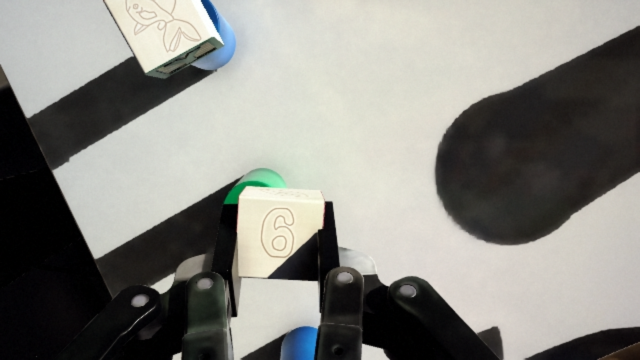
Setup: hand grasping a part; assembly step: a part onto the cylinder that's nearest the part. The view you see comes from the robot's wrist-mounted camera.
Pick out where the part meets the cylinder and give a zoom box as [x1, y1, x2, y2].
[190, 90, 390, 290]
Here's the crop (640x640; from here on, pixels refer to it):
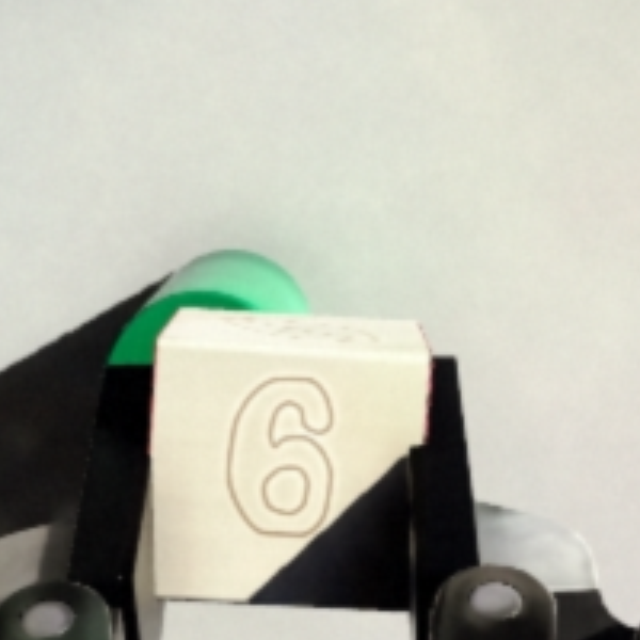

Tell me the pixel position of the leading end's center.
(291, 427)

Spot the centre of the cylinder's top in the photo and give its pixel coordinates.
(200, 393)

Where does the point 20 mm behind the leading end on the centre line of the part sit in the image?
(287, 460)

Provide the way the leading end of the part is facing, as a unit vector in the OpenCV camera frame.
[-0.05, -0.11, 0.99]

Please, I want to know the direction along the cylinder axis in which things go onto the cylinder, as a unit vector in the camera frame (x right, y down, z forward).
[-0.04, -0.14, 0.99]

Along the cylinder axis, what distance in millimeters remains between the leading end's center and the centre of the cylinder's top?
Hard to tell from nearly end-on: roughly 1 to 25 mm. A look from the side would settle it.

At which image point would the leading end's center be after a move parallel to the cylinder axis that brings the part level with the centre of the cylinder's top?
(297, 392)

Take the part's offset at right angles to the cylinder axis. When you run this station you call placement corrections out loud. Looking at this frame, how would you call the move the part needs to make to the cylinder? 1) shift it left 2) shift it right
1

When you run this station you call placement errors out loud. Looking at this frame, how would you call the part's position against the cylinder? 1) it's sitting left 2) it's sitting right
2

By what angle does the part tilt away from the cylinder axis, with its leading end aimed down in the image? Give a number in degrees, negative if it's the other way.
1.7

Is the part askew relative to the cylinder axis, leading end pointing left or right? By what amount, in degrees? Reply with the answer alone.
0.7 degrees left

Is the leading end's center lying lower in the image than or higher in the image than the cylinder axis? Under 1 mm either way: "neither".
neither

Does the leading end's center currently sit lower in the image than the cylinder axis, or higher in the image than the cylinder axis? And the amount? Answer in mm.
0.1 mm higher

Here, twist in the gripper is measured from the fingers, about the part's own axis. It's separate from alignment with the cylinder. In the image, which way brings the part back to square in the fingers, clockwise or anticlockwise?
anticlockwise

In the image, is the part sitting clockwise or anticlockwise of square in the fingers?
clockwise

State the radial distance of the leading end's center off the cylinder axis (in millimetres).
13.6
